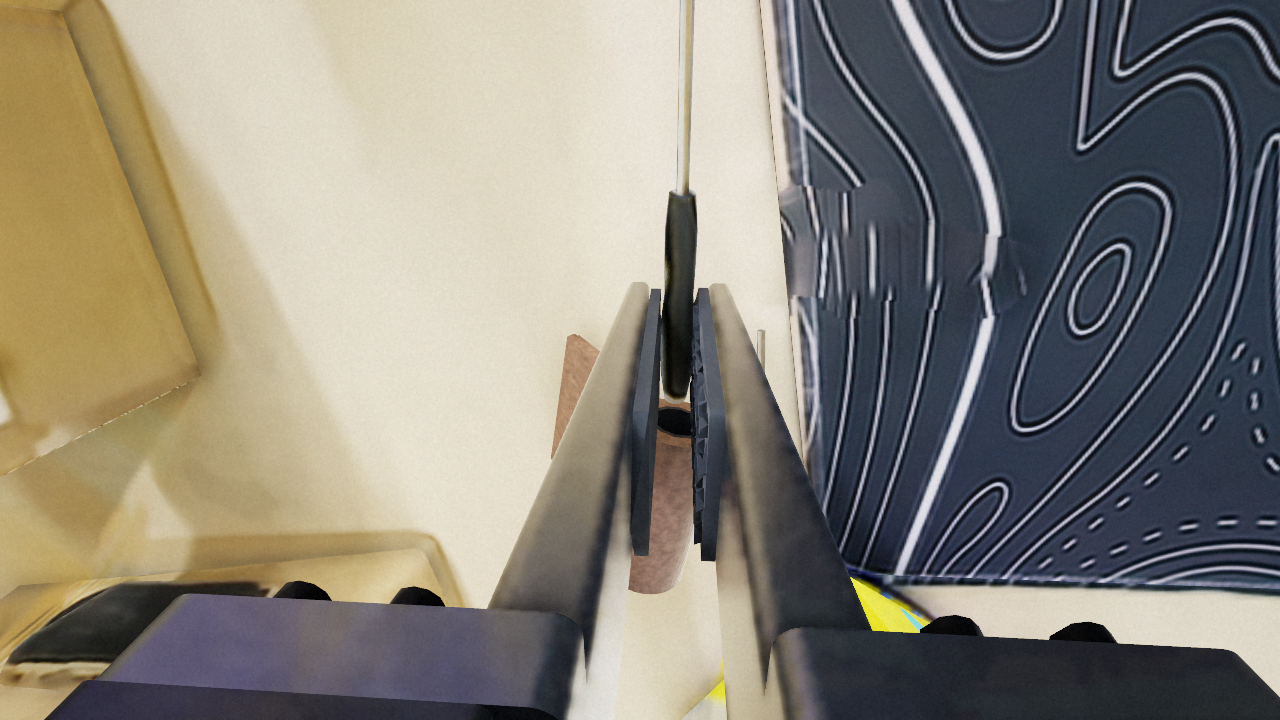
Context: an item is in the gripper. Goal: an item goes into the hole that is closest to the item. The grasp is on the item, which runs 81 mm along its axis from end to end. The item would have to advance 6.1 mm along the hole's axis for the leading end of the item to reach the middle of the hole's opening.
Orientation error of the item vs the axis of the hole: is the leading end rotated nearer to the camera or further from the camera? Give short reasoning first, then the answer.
If it were straight, the item would be seen about 62° from end-on
It's seen about 49° from end-on
Its back end leans 62 - 49 = 13° nearer to the camera, so its leading end points further from the camera
So: further
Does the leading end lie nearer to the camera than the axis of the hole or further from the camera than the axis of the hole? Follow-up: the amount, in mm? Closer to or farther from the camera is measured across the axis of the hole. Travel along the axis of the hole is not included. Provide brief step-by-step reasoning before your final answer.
Leading end at (675, 396), hole at (678, 421)
Gap along the axis ≈ 6.1 mm
Pushed straight in, it lands at (669, 419)
Its miss has a component of 0.0 px further from the camera
Scale that way ≈ 2.23 px/mm
Offset = 0.0 / 2.23 = 0.0 mm
So: 0.0 mm
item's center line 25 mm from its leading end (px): (678, 300)
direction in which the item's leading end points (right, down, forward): [0.01, 0.79, 0.61]
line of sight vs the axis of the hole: 60 degrees
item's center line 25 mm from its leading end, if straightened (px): (699, 291)
